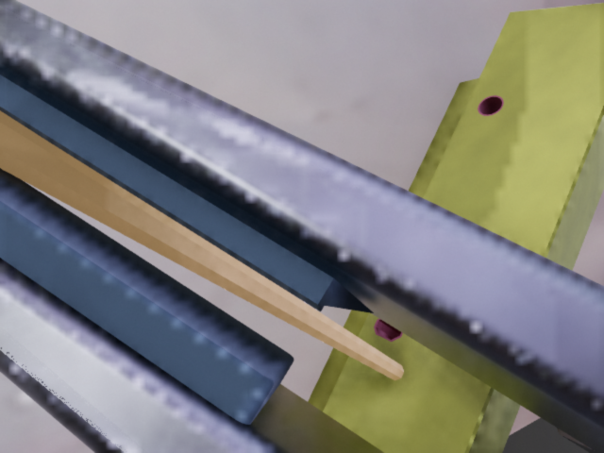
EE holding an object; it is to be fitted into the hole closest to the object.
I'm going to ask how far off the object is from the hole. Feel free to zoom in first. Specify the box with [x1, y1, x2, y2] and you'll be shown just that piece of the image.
[330, 223, 560, 453]
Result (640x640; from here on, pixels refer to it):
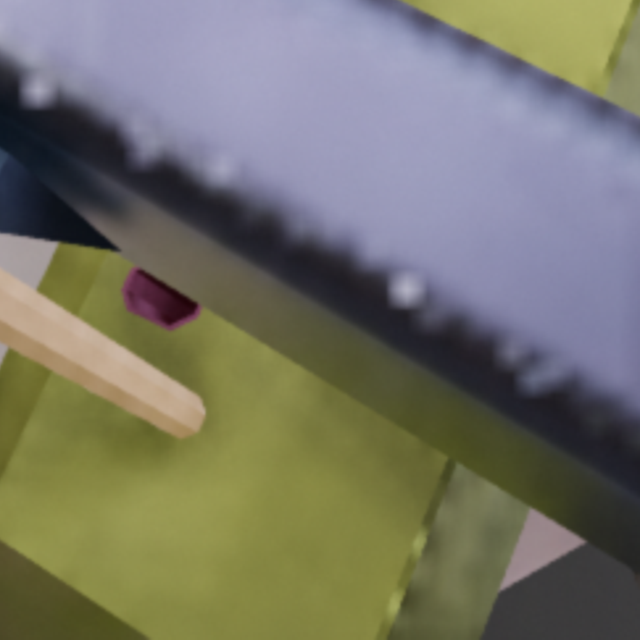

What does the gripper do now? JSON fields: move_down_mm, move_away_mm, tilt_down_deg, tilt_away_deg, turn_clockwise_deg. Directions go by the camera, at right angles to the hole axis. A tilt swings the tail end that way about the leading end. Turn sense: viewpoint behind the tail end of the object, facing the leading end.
{"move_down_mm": -9.8, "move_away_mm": 9.0, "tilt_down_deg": 1, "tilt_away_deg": -3, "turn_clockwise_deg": 0}

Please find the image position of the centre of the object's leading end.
(179, 412)

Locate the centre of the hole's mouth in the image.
(166, 286)

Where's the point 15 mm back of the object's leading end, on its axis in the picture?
(102, 367)

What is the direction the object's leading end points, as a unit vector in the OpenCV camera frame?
[0.58, 0.47, 0.67]

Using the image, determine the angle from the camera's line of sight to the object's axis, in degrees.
29.3

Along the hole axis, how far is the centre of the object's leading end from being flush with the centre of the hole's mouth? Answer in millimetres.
2.4 mm

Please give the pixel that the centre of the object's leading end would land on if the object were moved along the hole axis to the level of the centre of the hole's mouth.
(189, 417)
